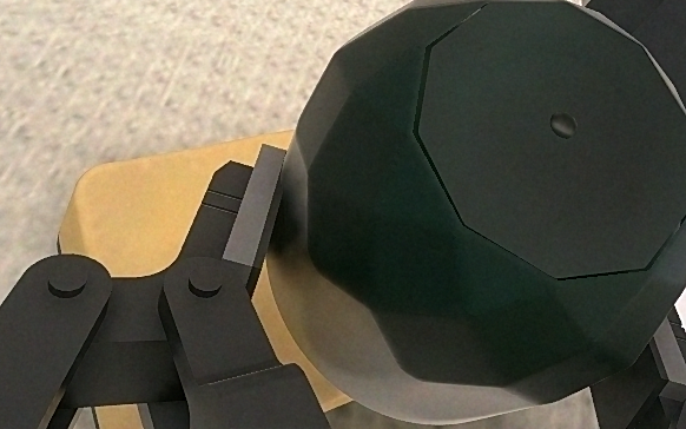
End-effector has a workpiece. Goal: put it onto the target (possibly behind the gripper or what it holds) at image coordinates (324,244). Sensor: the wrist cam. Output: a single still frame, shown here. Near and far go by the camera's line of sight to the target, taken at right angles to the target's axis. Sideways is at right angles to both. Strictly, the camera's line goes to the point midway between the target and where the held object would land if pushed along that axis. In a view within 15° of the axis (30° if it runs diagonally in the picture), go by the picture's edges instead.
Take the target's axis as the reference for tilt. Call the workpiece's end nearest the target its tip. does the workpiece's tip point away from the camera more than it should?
yes
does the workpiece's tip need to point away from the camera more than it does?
no
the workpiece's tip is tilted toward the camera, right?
no
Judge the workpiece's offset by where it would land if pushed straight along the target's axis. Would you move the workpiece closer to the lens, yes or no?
No
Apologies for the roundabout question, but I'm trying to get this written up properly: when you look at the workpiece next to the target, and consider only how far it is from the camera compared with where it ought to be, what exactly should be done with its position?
Move it farther from the camera
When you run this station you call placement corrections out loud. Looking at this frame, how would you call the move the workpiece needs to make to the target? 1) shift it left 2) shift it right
1
